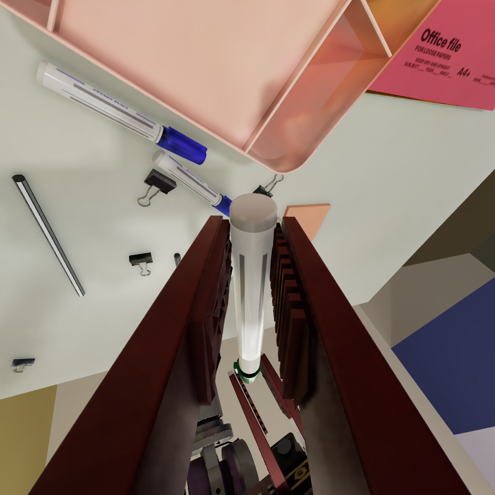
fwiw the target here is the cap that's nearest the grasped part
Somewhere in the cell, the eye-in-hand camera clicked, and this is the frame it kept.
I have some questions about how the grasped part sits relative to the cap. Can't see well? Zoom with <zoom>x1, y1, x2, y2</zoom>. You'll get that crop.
<zoom>180, 320, 280, 420</zoom>
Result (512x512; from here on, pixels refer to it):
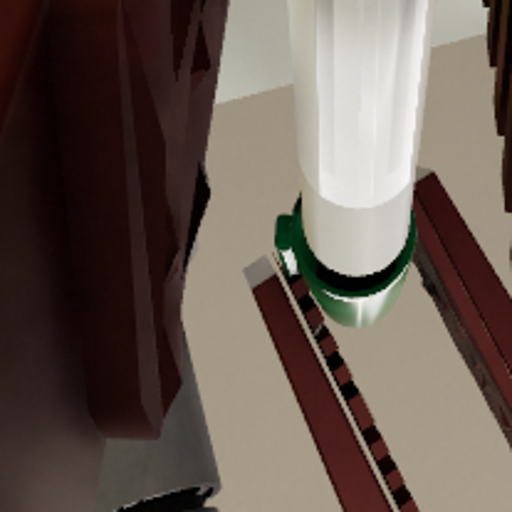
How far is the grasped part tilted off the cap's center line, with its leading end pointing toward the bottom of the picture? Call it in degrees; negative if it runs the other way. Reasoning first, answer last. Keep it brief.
Leading end at (356, 220)
50 mm back along its center line: (360, 37)
If it were straight, that would be at (350, 120)
The difference has a component of 85.1 px toward the top of the picture
At about 10.91 px/mm, that's 85.1 / 10.91 = 7.8 mm
Its tail end leans asin(7.8 / 50) = 9° that way, so its leading end points toward the bottom of the picture
Answer: 9
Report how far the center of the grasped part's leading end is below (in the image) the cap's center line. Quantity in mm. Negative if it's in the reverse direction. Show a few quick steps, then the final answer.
Leading end at (356, 220), cap at (353, 227)
Gap along the axis ≈ 1.5 mm
Pushed straight in, it lands at (356, 222)
Its miss has a component of 4.7 px toward the top of the picture
Scale that way ≈ 8.69 px/mm
Offset = 4.7 / 8.69 = 0.5 mm
Answer: -0.5
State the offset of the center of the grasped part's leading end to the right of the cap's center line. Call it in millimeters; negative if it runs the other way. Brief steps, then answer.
Leading end at (356, 220), cap at (353, 227)
Gap along the axis ≈ 1.5 mm
Pushed straight in, it lands at (356, 222)
Its miss has a component of 3.3 px to the right
Scale that way ≈ 7.92 px/mm
Offset = 3.3 / 7.92 = 0.4 mm
Answer: 0.4
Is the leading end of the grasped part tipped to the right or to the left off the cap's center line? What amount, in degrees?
1° left
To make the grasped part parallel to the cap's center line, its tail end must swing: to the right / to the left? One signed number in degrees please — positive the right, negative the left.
-1
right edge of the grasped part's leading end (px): (409, 220)
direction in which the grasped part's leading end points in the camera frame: [0.00, 0.70, 0.72]
